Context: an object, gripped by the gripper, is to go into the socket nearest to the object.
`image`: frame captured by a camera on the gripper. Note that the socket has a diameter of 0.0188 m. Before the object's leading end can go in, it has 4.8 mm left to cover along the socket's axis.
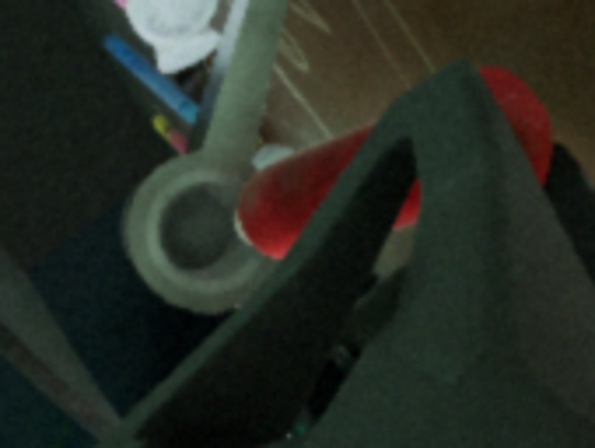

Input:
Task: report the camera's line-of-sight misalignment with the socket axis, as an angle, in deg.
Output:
7 degrees

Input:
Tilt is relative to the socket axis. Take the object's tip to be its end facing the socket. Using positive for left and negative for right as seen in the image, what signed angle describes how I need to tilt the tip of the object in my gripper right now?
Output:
-23°

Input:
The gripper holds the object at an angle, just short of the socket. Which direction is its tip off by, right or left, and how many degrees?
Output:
Left, 23 degrees

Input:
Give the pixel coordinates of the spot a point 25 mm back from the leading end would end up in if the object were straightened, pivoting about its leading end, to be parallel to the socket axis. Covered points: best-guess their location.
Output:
(278, 223)

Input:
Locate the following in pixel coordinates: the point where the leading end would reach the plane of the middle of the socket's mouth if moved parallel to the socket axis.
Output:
(249, 222)

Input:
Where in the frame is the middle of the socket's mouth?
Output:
(208, 231)

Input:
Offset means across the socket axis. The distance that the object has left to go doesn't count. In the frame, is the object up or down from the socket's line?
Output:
It's up from the line in the frame.

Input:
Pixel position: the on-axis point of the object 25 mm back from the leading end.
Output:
(335, 193)

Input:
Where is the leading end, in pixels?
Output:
(253, 222)

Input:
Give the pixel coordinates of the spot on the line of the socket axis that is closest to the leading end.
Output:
(211, 232)

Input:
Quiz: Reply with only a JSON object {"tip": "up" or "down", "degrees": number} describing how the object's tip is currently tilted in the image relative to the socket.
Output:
{"tip": "down", "degrees": 12}

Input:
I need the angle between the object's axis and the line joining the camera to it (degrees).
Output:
35 degrees
